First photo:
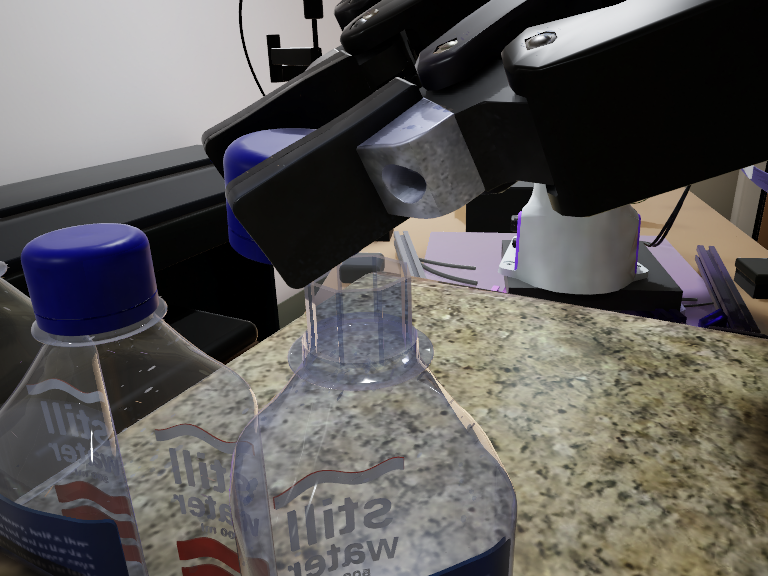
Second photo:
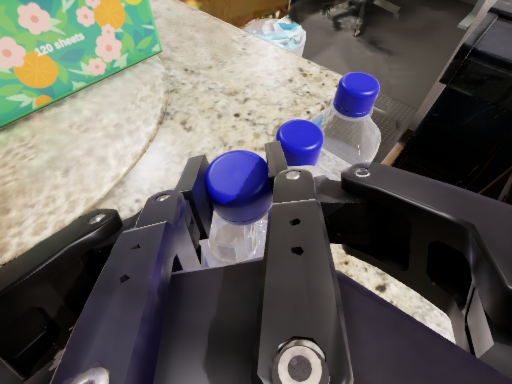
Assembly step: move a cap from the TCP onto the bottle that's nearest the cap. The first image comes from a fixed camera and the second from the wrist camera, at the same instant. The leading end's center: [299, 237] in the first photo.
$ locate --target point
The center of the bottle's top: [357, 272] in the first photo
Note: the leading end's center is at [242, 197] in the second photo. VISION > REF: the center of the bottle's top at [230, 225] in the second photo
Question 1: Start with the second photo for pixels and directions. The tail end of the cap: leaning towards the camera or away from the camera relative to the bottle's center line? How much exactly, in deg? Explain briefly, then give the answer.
Leading end at [242, 197]
20 mm back along its center line: [235, 173]
If it were straight, that would be at [241, 171]
The difference has a component of 1.3 px towards the camera
At about 1.87 px/mm, that's 1.3 / 1.87 = 0.7 mm
Its tail end leans asin(0.7 / 20) = 2° that way, so its leading end points away from the camera
Final answer: Towards, 2°
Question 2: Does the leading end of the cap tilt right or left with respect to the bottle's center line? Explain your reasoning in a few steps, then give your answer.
Leading end at [242, 197]
20 mm back along its center line: [235, 173]
If it were straight, that would be at [241, 171]
The difference has a component of 5.9 px left
At about 2.4 px/mm, that's 5.9 / 2.4 = 2.5 mm
Its tail end leans asin(2.5 / 20) = 7° that way, so its leading end points right
Final answer: Right
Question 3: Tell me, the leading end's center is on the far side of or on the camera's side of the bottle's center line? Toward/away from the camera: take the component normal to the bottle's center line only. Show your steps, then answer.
The second photo: leading end at [242, 197], bottle at [230, 225]
The first photo: leading end at [299, 237], bottle at [357, 272]
Let g be the gap along the axis, d the offset away from the second photo's camera, and s the offset to the right in the second photo
s ≈ 7.0 mm
In the second photo it looks 12.1 mm out along the axis: 0.47 g + 0.88 d - 0.05 s = 12.1
In the first photo it looks 7.9 mm out along the axis: 0.94 g - 0.1 d + 0.33 s = 7.9
Solving: g = 7.1 mm, d = 10.4 mm
Final answer: Far side
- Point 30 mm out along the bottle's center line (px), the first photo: [350, 127]
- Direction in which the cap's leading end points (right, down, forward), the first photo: [-0.05, 0.89, 0.46]
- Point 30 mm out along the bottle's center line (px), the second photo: [225, 189]
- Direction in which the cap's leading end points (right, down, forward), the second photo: [0.11, 0.52, 0.85]
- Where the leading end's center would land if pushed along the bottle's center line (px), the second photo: [243, 205]
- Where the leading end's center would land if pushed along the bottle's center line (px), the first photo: [302, 269]
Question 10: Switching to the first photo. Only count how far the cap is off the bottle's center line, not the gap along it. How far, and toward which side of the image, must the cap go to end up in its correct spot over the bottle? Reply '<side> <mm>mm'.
right 11.8mm
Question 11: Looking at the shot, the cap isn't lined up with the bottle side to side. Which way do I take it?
Right
